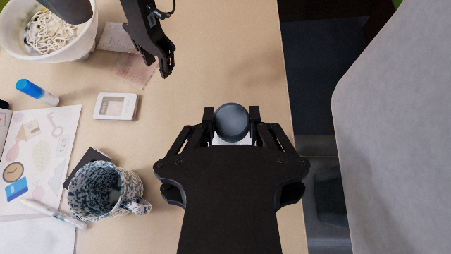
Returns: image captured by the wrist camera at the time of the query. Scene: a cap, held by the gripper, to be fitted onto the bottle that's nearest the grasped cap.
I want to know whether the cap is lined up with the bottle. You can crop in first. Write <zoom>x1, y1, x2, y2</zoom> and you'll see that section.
<zoom>180, 90, 280, 190</zoom>
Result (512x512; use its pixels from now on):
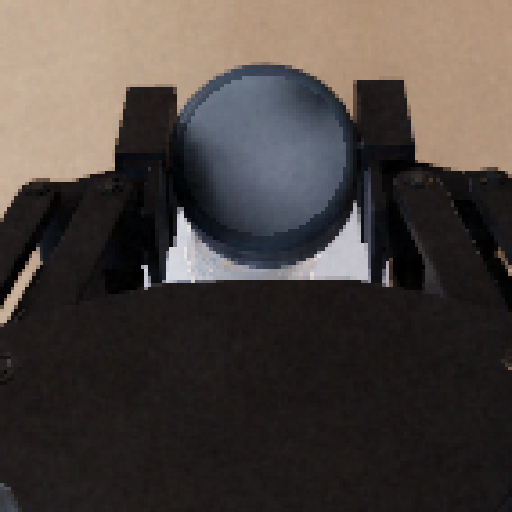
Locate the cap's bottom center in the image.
[267, 178]
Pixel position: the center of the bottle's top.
[246, 223]
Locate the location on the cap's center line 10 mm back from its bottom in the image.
[265, 165]
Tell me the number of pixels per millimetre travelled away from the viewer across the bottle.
4.4
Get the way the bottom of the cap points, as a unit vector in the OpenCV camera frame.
[0.07, 0.21, 0.98]
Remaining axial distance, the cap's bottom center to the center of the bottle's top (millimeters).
Unclear from this far: probably 39 to 66 mm. A closer look would help.
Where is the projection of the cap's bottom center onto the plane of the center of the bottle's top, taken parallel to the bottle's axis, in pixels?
[277, 265]
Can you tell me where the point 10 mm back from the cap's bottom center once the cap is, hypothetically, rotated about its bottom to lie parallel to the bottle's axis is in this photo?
[265, 158]
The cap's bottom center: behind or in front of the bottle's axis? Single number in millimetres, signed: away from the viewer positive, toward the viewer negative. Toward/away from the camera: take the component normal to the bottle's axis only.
-10.4
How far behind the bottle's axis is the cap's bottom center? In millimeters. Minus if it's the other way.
-10.4
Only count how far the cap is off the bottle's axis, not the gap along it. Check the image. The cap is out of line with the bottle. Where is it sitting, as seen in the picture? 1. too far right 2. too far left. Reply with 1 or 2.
1
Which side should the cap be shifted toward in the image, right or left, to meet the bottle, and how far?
Left, 5.3 mm
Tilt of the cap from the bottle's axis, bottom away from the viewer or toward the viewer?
away
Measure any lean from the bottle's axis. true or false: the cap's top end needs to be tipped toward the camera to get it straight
false
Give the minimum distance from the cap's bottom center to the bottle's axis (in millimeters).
11.7
